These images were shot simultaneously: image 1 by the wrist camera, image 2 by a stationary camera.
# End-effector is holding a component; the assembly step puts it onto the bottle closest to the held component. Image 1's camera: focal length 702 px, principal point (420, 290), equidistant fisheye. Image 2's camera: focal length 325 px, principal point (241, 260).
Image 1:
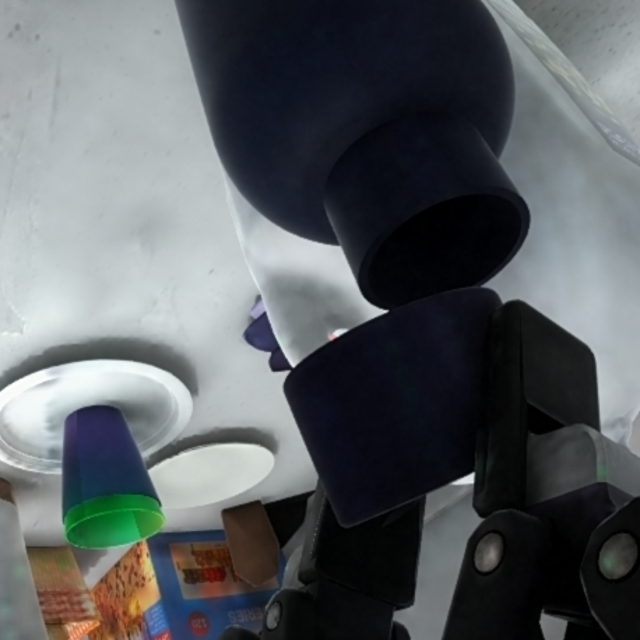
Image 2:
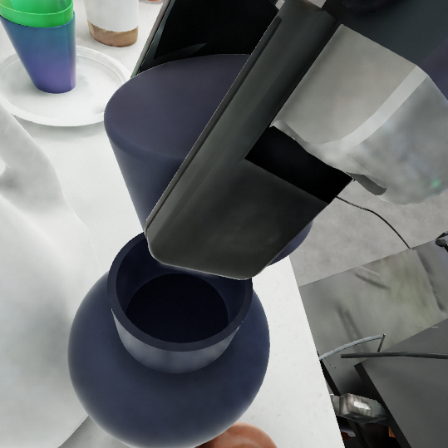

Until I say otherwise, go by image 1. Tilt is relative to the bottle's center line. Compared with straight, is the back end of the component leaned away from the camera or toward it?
Away from the camera

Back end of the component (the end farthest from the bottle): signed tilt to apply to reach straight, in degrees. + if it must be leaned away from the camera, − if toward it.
-15°

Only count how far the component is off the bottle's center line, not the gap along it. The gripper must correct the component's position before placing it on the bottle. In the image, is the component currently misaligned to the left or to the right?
To the left

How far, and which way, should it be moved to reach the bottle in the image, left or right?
16.7 mm right
